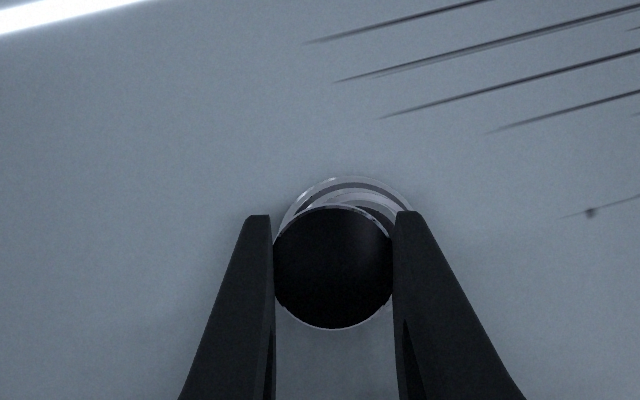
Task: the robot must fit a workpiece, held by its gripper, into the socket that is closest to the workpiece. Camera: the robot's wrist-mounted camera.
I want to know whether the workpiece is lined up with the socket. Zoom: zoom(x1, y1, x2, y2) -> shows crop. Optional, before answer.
zoom(160, 90, 460, 390)
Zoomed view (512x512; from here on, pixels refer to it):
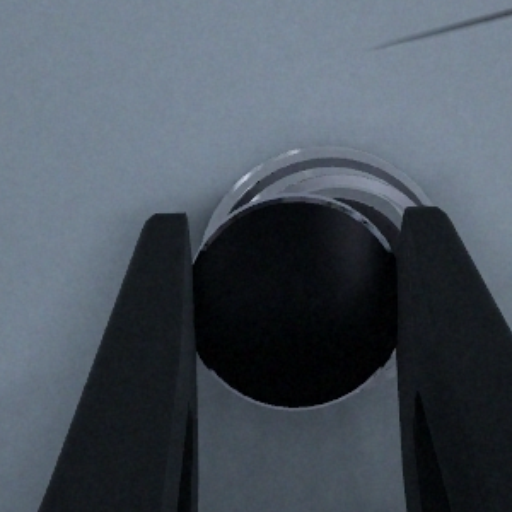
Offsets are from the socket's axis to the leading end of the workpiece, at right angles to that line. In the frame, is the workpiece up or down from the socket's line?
It's up from the line in the frame.
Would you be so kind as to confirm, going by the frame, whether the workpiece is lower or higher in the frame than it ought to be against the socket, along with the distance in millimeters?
Higher, 5 mm
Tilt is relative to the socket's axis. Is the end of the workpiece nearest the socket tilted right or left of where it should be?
right
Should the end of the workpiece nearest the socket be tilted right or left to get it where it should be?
left
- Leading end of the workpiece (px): [294, 297]
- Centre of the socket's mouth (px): [336, 286]
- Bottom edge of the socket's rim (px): [335, 383]
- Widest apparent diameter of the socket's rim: 200 px
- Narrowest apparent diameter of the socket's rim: 190 px
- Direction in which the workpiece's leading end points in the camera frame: [-0.02, -0.18, 0.98]
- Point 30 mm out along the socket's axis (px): [399, 370]
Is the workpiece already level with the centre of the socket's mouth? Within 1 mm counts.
No
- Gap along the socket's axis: 22 mm
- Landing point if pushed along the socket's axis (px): [263, 246]
